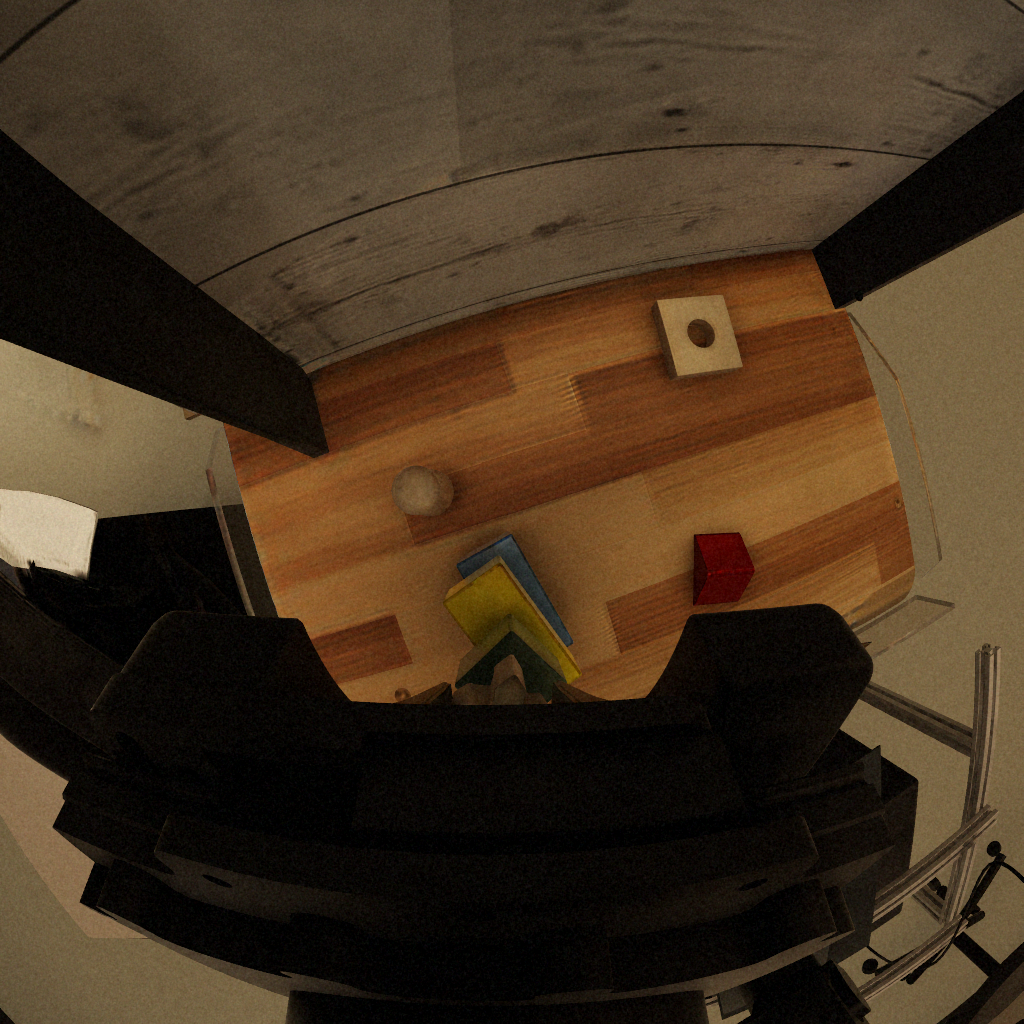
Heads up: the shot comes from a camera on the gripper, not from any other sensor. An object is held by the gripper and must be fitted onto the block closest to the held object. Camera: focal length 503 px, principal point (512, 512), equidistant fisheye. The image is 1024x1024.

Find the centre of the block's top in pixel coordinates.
(511, 686)

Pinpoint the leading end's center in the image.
(501, 700)

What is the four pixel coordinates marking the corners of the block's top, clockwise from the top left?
(452, 686), (511, 630), (569, 683), (511, 737)

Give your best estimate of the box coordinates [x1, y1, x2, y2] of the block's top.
[452, 630, 569, 737]

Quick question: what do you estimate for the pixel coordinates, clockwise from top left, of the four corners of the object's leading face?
(451, 692), (511, 652), (551, 706), (492, 745)

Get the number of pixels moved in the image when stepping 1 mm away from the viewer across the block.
2.6

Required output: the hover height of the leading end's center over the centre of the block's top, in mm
7

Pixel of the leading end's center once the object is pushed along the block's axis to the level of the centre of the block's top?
(501, 693)

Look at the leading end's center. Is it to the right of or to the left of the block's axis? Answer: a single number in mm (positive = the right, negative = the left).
-4

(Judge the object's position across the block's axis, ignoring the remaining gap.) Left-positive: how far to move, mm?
-4 mm

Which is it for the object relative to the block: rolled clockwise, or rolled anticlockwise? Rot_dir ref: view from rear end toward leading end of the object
clockwise

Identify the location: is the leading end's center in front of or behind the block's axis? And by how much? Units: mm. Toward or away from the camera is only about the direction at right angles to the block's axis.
2 mm behind

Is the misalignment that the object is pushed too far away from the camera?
Yes

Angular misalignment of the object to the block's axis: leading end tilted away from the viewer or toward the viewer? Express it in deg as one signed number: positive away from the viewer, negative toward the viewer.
3
